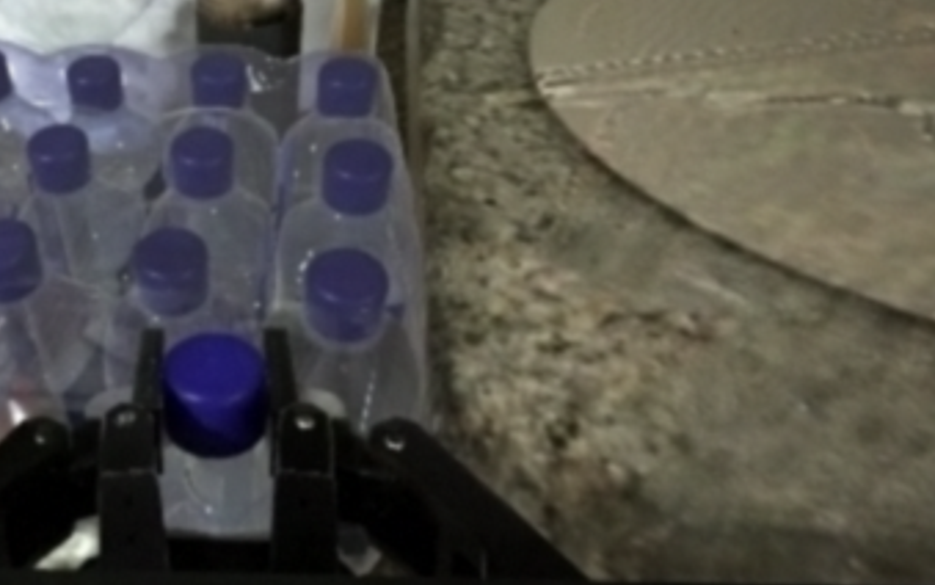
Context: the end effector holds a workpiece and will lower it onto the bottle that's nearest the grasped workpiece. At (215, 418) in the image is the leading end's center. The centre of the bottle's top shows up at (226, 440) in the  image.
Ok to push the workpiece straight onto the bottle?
No. Swing the workpiece's top 14.6 deg to the near side, pivoting on its leading end. Shift the workpiece 0.27 cm right and 0.18 cm to the near side. Then push it straight on.
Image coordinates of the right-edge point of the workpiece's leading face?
(268, 417)
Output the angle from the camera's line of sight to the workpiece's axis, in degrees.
45.8 deg
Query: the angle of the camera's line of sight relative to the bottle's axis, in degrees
29.6 deg
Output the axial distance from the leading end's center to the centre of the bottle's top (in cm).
0.81 cm
